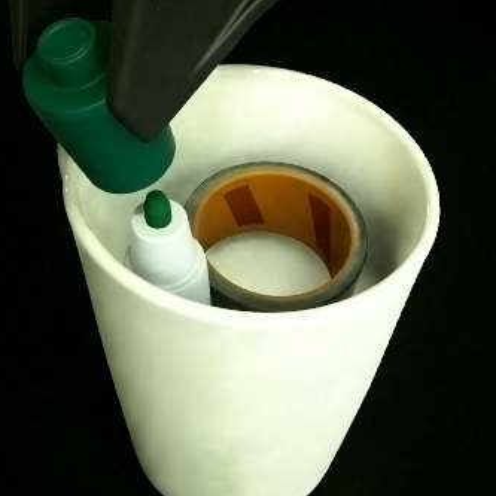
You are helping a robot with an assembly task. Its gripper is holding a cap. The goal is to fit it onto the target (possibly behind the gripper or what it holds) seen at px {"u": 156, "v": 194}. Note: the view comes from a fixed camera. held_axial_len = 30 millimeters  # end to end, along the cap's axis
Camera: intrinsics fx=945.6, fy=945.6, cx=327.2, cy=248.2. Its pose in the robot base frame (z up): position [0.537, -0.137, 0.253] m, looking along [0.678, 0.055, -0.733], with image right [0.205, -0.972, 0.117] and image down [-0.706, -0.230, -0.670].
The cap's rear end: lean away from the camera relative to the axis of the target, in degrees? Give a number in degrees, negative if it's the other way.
-11

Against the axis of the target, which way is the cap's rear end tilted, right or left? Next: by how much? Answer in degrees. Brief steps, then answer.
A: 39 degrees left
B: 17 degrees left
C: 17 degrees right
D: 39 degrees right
Lower end at (130, 155)
20 mm back along its center line: (89, 84)
If it were straight, that would be at (126, 65)
The difference has a component of 37.7 px left
At about 6.29 px/mm, that's 37.7 / 6.29 = 6.0 mm
Its rear end leans asin(6.0 / 20) = 17° that way, so its lower end points right
Answer: B

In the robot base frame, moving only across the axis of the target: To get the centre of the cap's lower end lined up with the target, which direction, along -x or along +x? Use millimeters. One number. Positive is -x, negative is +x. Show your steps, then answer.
Move right ≈ 4.3 mm, along [0.35, -0.94, 0.00]
Move farther from the camera ≈ 0.5 mm, along [0.94, 0.35, 0.00]
x: 4.3 × 0.35 + 0.5 × 0.94 = 2.0 mm
Answer: -2.0

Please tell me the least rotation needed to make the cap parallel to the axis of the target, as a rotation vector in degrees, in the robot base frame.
[13, 16, 0]

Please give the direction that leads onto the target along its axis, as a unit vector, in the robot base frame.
[0.00, 0.00, -1.00]
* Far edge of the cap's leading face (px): (127, 118)
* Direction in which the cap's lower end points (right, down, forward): [0.16, 0.49, 0.86]
